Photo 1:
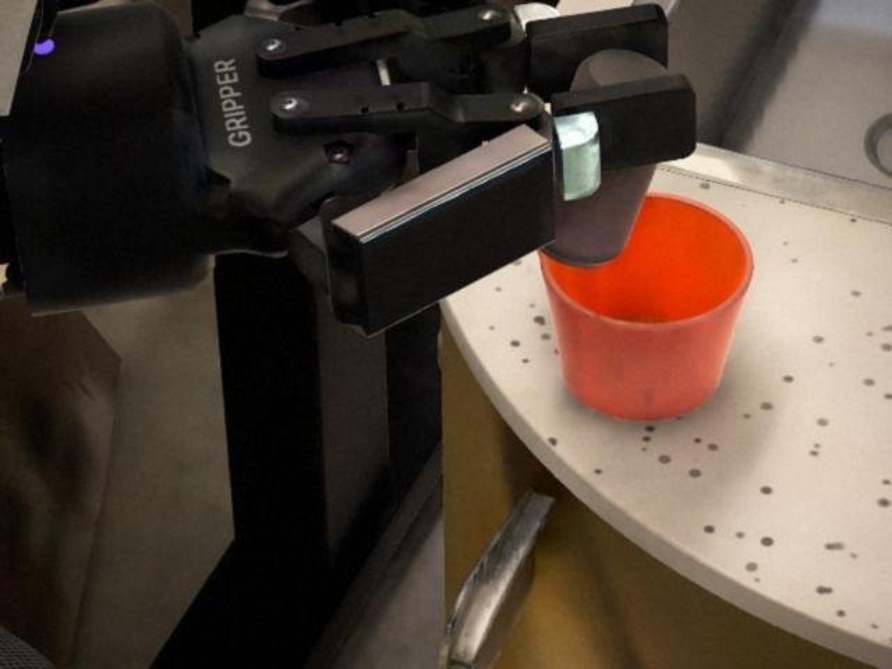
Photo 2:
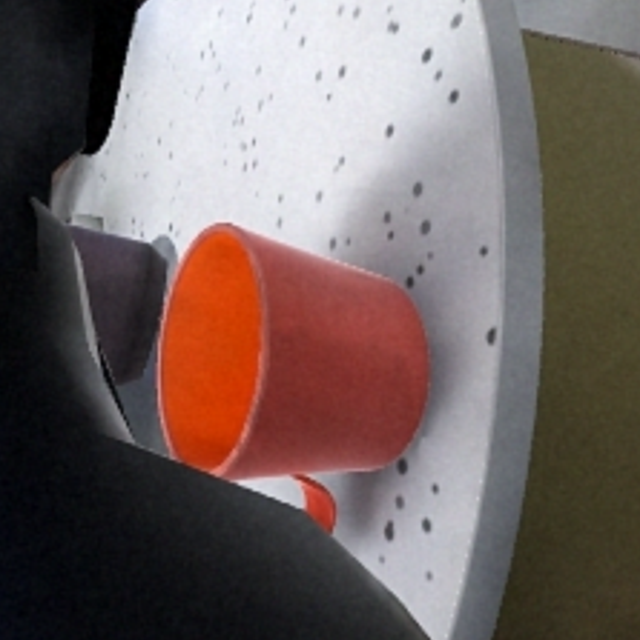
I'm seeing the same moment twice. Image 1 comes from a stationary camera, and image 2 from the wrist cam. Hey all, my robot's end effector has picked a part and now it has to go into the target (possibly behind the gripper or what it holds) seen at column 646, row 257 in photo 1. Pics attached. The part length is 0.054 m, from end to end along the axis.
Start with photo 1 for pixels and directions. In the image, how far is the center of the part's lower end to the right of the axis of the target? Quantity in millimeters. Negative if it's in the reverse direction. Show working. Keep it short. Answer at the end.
Leading end at [571, 239], target at [646, 257]
Gap along the axis ≈ 22.8 mm
Pushed straight in, it lands at [569, 305]
Its miss has a component of 75.1 px left
Scale that way ≈ 3.7 px/mm
Offset = 75.1 / 3.7 = 20.3 mm
Answer: -20.3
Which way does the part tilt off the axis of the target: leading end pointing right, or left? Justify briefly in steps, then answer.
Leading end at [571, 239]
50 mm back along its center line: [628, 88]
If it were straight, that would be at [576, 87]
The difference has a component of 52.0 px right
At about 3.95 px/mm, that's 52.0 / 3.95 = 13.2 mm
Its back end leans asin(13.2 / 50) = 15° that way, so its leading end points left
Answer: Left
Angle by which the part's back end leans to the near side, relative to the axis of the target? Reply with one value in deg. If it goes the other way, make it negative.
-4
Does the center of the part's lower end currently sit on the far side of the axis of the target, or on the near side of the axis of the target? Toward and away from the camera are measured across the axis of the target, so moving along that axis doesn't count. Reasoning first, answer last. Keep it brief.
Photo 1: leading end at [571, 239], target at [646, 257]
Photo 2: leading end at [152, 319], target at [202, 348]
Let g be the gap along the axis, d the offset away from photo 1's camera, and s the offset to the right in photo 1
s ≈ -20.3 mm
In photo 1 it looks 3.6 mm out along the axis: 0.77 g + 0.64 d + 0.01 s = 3.6
In photo 2 it looks -4.2 mm across the axis (down is positive): 0.78 d - 0.62 s = -4.2
Solving: g = 22.8 mm, d = -21.5 mm
Answer: Near side
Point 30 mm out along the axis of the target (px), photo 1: [651, 171]
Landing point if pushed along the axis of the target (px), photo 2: [265, 334]
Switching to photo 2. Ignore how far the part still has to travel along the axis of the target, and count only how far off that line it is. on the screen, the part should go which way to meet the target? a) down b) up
a
